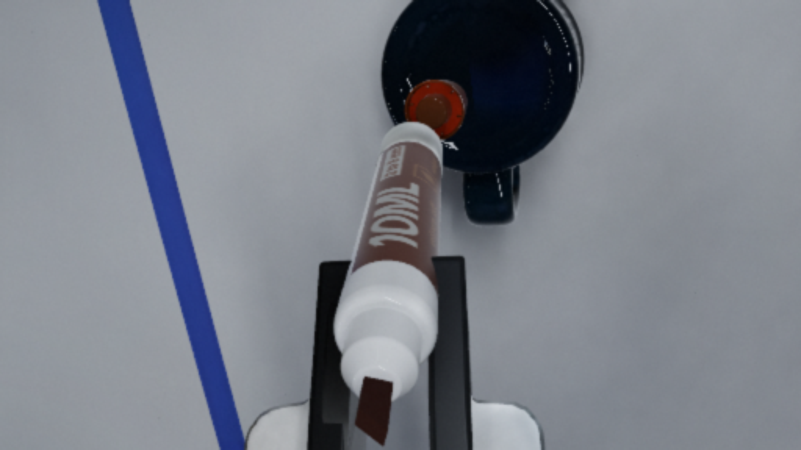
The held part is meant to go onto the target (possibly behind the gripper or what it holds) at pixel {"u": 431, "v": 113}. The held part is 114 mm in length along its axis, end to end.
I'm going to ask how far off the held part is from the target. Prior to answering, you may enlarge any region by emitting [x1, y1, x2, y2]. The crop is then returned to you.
[330, 50, 490, 210]
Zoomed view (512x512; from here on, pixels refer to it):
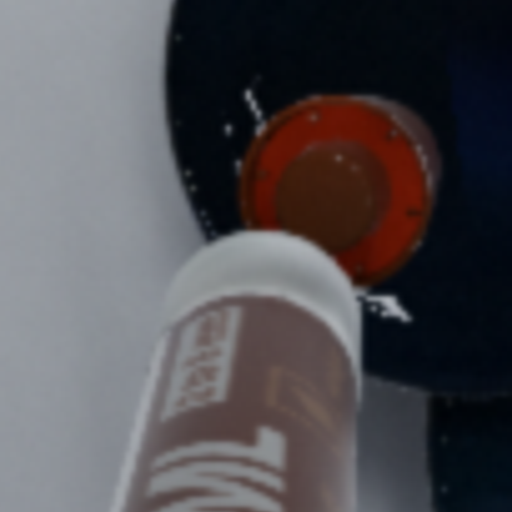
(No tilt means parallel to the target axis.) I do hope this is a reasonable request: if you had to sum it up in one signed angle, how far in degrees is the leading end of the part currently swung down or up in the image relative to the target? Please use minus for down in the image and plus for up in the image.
+8°
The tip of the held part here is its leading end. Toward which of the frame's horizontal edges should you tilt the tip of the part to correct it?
Toward the bottom edge
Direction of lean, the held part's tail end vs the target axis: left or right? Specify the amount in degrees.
9 deg right
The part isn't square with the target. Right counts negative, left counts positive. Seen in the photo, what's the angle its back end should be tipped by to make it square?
9°
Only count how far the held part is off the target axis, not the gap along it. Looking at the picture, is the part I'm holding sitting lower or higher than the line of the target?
lower
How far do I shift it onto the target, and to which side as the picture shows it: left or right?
2.7 mm to the right
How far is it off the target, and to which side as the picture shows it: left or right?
2.7 mm to the left
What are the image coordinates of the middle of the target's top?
(324, 202)
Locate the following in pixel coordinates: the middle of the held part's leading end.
(262, 325)
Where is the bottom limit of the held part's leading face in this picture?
(262, 418)
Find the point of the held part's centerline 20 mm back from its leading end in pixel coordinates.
(250, 407)
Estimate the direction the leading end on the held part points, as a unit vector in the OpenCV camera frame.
[0.06, -0.43, 0.90]
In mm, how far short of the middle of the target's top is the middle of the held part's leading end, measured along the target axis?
Hard to tell from nearly end-on: roughly 0 to 21 mm. A look from the side would help.
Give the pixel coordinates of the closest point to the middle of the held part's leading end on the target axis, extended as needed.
(292, 226)
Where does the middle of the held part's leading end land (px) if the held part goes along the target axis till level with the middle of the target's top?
(295, 295)
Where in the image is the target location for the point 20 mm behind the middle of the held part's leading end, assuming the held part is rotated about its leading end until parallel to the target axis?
(211, 371)
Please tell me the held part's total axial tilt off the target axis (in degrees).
12
